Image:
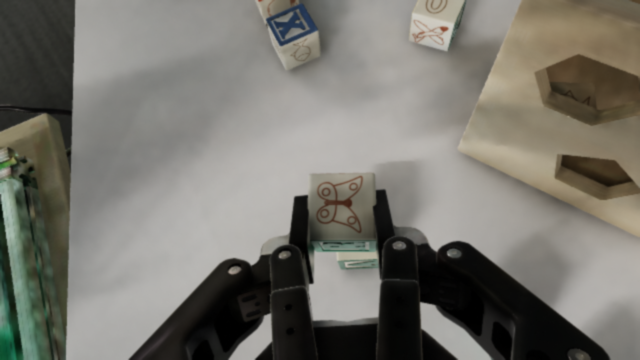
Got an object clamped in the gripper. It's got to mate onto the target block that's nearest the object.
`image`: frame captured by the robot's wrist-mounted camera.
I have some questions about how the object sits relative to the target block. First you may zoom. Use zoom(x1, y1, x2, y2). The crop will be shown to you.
zoom(270, 170, 430, 330)
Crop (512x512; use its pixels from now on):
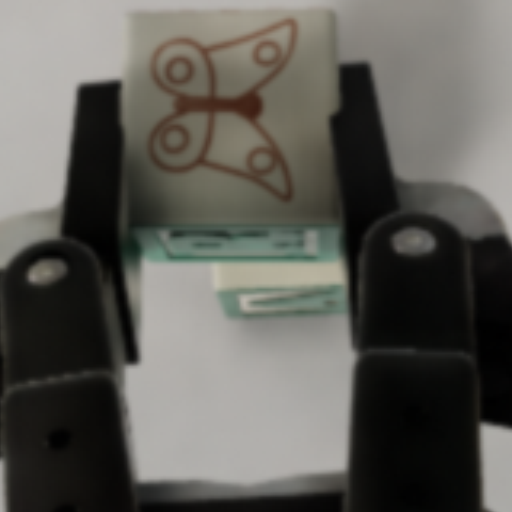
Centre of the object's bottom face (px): [241, 165]
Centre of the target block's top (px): [292, 203]
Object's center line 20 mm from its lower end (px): [234, 132]
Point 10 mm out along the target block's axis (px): [290, 189]
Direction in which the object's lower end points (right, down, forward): [0.10, 0.33, 0.94]
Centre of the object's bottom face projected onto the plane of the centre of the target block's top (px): [253, 218]
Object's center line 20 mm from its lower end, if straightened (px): [232, 127]
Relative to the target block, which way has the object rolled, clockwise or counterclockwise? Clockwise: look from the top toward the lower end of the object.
Clockwise
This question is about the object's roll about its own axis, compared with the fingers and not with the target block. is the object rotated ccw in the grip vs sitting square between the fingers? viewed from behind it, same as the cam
no
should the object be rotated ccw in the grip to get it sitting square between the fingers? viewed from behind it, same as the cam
yes
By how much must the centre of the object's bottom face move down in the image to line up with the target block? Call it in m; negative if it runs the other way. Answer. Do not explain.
-0.0026
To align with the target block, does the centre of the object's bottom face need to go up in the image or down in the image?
Up
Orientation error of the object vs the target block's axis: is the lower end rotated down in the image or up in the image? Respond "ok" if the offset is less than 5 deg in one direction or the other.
ok
